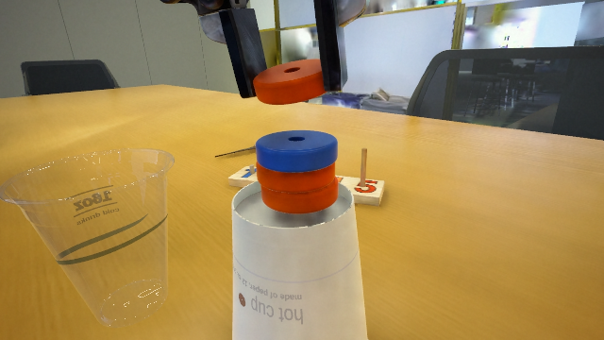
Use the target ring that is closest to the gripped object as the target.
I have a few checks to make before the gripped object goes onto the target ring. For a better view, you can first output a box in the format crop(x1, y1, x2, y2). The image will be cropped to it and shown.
crop(210, 40, 350, 180)
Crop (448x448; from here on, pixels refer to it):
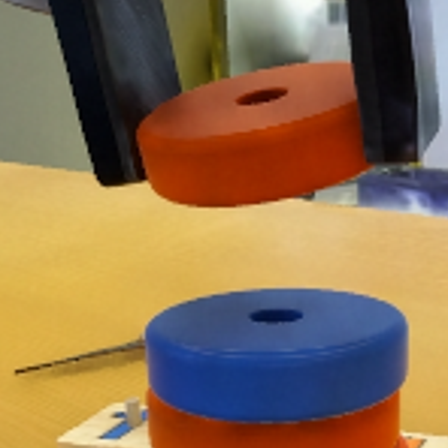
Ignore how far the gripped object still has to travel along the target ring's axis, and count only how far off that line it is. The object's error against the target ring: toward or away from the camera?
Away
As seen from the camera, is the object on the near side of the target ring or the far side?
far
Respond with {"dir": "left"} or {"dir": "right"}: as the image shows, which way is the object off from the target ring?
{"dir": "right"}
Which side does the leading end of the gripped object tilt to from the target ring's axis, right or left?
Right
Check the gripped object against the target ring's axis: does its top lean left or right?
Left
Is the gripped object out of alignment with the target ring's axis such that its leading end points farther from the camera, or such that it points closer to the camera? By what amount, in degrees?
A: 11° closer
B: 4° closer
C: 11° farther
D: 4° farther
C
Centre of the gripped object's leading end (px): (275, 162)
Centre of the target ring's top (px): (275, 315)
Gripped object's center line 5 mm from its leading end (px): (268, 129)
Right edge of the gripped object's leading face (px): (400, 138)
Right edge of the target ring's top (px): (406, 310)
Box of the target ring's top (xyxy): [147, 285, 406, 353]
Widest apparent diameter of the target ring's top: 260 px
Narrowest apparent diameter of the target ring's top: 67 px
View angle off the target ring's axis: 75°
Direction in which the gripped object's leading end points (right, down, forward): [0.19, 0.84, 0.52]
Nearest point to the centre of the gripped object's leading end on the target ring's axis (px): (269, 173)
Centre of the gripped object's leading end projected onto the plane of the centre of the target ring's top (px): (280, 293)
